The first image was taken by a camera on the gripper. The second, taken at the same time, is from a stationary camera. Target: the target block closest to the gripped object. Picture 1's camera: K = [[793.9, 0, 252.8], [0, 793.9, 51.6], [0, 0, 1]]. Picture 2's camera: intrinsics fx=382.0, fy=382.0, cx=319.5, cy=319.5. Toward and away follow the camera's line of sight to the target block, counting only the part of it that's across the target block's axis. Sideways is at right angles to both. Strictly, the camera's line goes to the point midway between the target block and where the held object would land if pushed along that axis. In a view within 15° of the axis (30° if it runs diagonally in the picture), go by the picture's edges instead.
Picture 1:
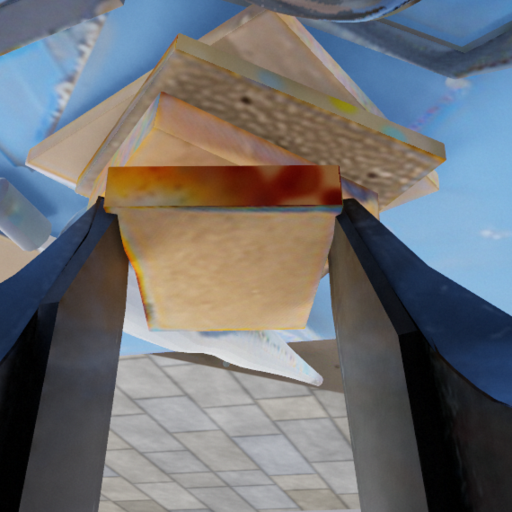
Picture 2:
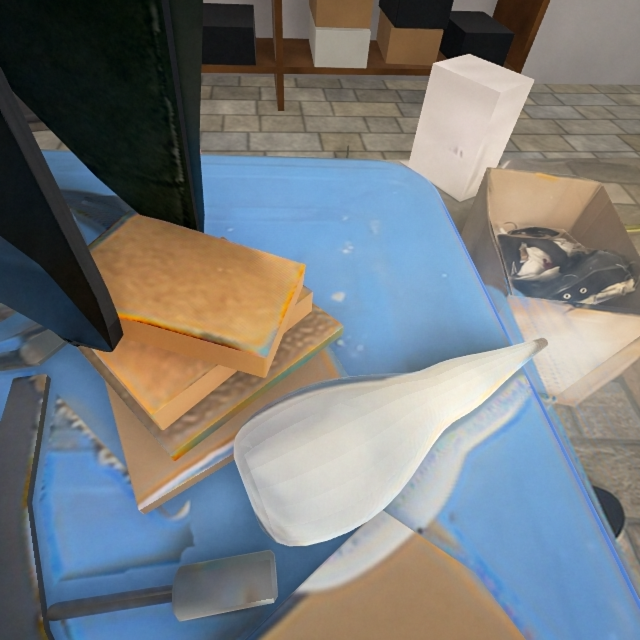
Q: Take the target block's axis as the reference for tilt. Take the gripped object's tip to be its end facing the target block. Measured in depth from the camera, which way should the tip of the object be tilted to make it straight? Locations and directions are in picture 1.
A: Away from the camera
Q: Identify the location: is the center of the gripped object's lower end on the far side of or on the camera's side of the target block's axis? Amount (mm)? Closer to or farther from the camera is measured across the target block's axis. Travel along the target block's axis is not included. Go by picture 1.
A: 2 mm to the camera's side
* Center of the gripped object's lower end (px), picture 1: (225, 239)
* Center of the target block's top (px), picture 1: (236, 221)
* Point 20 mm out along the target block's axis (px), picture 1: (227, 313)
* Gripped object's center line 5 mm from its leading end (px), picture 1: (225, 263)
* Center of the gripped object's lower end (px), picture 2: (188, 298)
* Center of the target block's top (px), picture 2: (203, 309)
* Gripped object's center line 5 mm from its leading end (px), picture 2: (186, 284)
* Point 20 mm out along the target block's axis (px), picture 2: (187, 255)
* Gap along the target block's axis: 6 mm
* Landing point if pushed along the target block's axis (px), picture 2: (192, 312)
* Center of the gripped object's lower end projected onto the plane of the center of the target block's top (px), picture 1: (228, 215)
